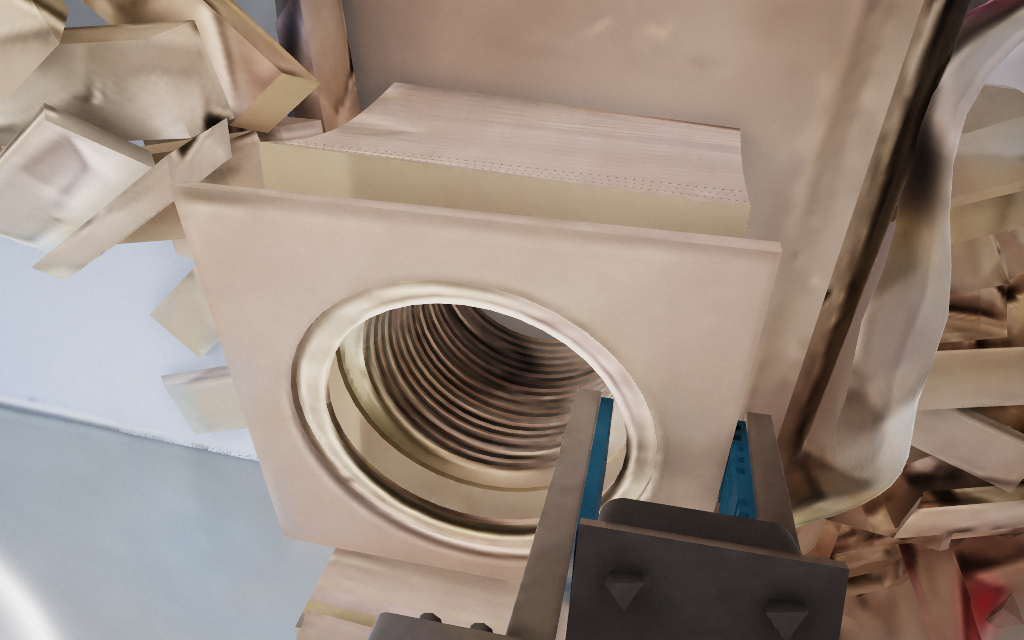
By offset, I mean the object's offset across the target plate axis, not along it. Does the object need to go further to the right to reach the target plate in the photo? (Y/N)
N

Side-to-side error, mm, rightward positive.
2 mm

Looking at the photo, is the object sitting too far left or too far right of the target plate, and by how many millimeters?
Too far right, 2 mm

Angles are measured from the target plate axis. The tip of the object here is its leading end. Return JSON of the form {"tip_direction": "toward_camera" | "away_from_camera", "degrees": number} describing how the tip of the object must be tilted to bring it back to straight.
{"tip_direction": "away_from_camera", "degrees": 6}

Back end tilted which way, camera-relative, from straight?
Away from the camera.

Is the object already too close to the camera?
Yes

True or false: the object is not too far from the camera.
True

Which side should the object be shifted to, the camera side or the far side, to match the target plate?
The far side, 8 mm.

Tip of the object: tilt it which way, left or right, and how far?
2° to the right

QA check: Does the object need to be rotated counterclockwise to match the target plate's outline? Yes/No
No

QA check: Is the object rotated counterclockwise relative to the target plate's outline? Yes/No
Yes

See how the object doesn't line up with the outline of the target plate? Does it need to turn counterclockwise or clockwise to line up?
clockwise
